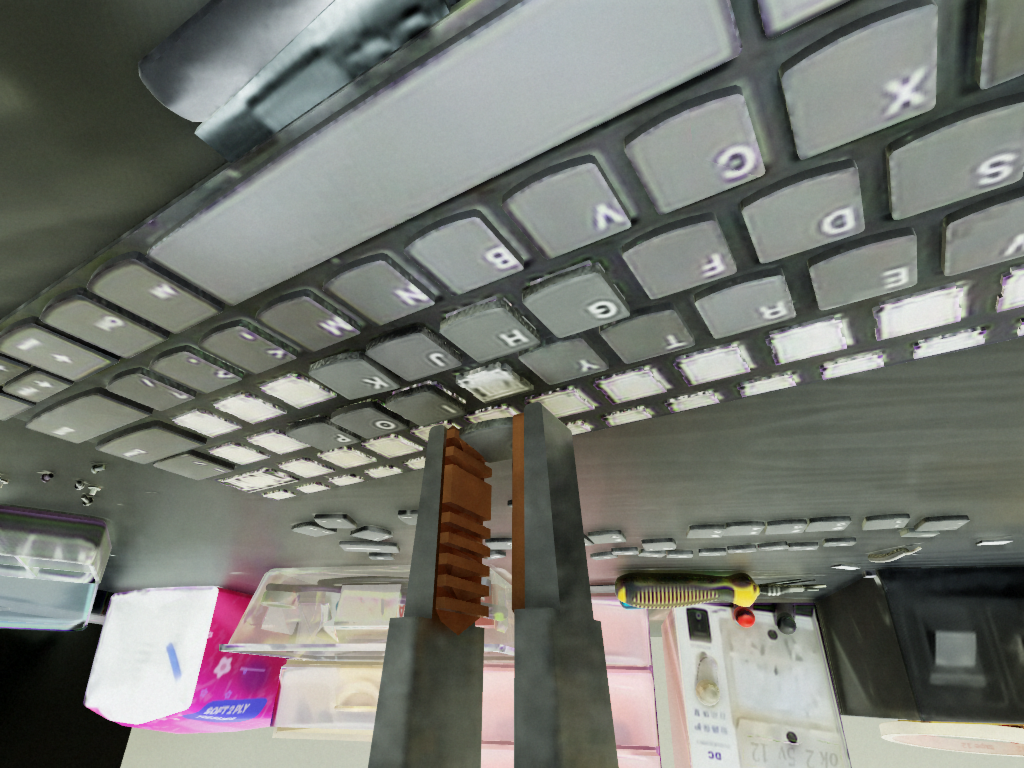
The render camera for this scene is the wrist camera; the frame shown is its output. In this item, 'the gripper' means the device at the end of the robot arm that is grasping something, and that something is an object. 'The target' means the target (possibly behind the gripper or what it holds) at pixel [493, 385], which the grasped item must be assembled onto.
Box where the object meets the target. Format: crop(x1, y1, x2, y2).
crop(420, 320, 580, 480)
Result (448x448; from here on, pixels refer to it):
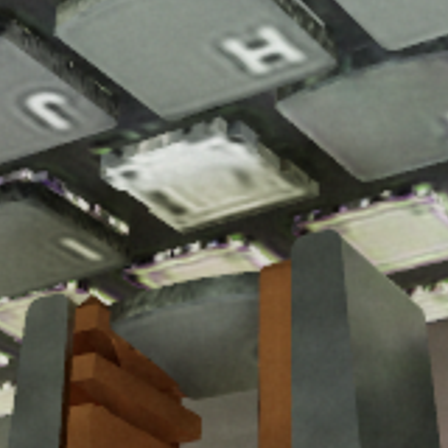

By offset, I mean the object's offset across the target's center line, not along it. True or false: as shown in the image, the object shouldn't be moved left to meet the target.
False

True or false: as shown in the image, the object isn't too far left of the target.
True

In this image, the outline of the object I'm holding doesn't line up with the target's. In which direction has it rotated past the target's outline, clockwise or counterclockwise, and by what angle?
Clockwise, 5.1°.

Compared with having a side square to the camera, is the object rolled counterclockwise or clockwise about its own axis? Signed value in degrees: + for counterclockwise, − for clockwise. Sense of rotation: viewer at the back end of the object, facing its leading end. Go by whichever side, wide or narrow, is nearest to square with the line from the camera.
29.6

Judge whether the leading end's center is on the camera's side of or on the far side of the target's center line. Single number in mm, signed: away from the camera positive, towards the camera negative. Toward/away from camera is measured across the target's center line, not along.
-0.3
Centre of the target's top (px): (205, 183)
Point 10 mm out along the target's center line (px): (201, 293)
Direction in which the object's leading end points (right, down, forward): [0.04, -0.84, 0.54]
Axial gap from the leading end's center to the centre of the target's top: 12.8 mm
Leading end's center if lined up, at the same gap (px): (199, 325)
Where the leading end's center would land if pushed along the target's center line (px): (234, 182)
